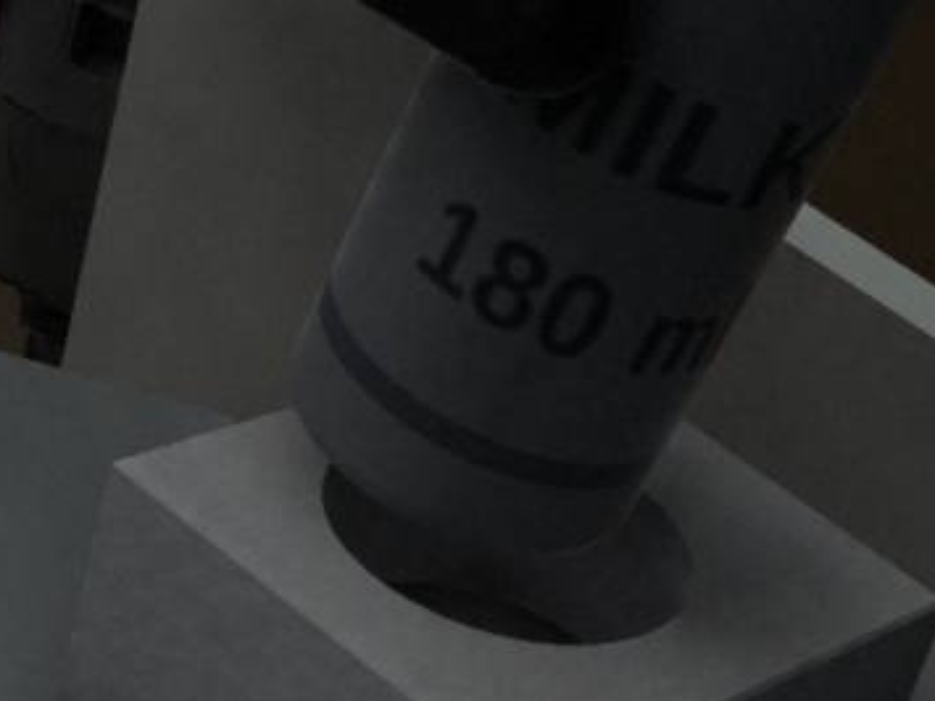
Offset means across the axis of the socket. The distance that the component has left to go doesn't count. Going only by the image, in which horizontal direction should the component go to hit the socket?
Rightward
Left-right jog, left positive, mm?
-9.7 mm
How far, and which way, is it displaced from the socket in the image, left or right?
9.7 mm left
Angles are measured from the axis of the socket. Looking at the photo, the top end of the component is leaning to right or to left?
right
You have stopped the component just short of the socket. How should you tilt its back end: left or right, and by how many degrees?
Left, 9°
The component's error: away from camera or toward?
Away from the camera.
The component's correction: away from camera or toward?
Toward the camera.
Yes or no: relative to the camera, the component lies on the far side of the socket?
Yes
